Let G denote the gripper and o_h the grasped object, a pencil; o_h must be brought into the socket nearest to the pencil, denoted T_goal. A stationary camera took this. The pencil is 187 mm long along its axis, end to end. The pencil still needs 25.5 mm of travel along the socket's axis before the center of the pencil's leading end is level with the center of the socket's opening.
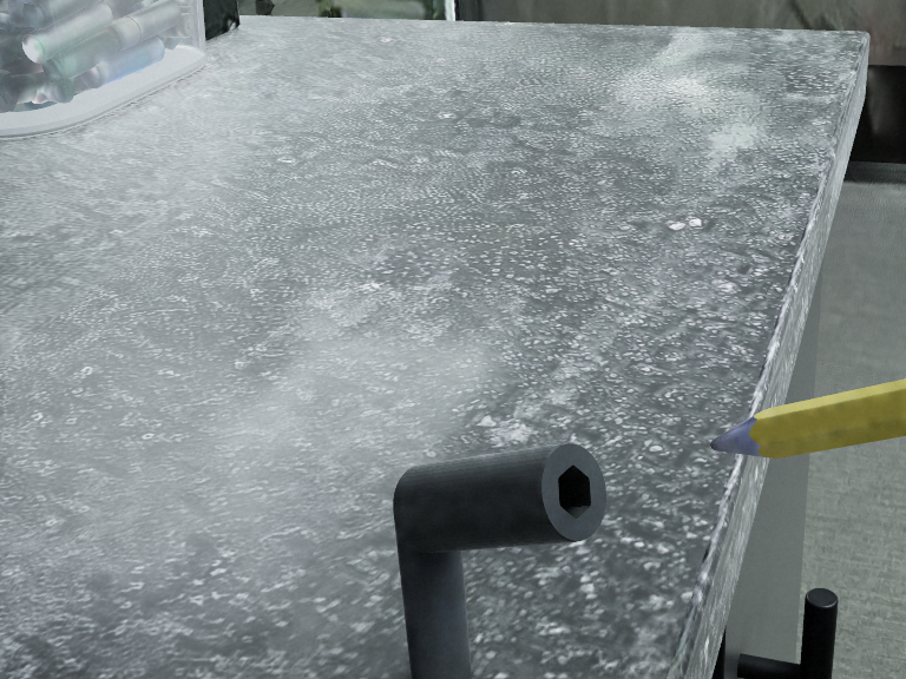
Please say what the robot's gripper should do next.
Swing the pencil's back end 3° toward the bottom of the picture and 5° further from the camera, pivoting on its leading end. Shift the pencil 4.7 mm toward the bottom of the picture and 4.4 mm nearer to the camera. Then guide it straight in.
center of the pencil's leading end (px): (713, 445)
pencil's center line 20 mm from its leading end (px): (819, 424)
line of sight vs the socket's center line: 49°
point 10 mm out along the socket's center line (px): (621, 486)
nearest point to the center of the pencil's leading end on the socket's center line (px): (700, 477)
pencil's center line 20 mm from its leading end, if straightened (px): (827, 430)
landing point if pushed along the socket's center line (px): (588, 461)
